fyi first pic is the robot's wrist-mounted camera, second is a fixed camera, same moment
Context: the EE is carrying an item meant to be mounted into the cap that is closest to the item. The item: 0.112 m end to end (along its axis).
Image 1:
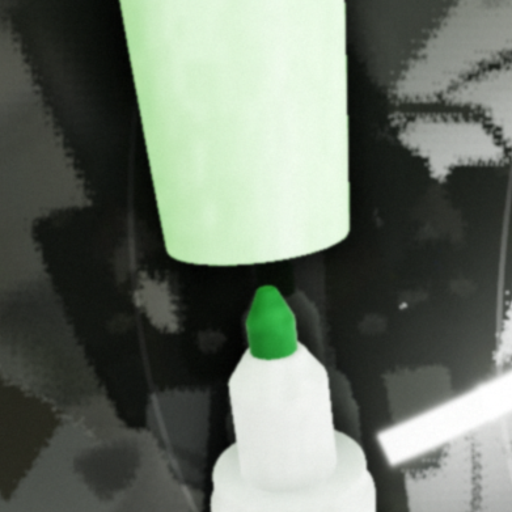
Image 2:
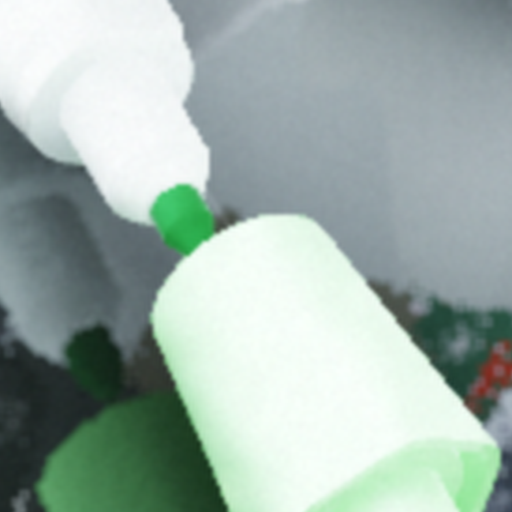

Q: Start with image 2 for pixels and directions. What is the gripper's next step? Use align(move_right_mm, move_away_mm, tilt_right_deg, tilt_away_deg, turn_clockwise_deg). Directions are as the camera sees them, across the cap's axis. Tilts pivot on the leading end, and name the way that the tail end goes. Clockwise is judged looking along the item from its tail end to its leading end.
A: align(1.3, -0.9, 0, 1, 0)

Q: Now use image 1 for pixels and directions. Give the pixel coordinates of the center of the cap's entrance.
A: (257, 238)

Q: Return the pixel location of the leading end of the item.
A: (266, 287)

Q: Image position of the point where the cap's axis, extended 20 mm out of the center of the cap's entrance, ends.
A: (281, 440)

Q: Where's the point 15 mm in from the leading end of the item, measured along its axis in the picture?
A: (284, 431)

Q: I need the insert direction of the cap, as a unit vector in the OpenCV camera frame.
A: [-0.11, -0.98, -0.15]

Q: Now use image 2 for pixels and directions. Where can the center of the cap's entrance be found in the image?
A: (242, 286)

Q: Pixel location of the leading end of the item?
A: (205, 256)

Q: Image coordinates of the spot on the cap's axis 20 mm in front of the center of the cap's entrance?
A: (141, 116)

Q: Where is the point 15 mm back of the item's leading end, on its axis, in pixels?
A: (130, 130)

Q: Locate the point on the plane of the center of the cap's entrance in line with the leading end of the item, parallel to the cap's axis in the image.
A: (231, 301)

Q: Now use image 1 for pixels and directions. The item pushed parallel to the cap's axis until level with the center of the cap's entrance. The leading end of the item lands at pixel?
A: (260, 233)

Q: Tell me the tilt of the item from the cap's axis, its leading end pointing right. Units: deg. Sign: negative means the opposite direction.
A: -1

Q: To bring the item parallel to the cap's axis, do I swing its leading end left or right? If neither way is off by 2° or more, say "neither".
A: neither
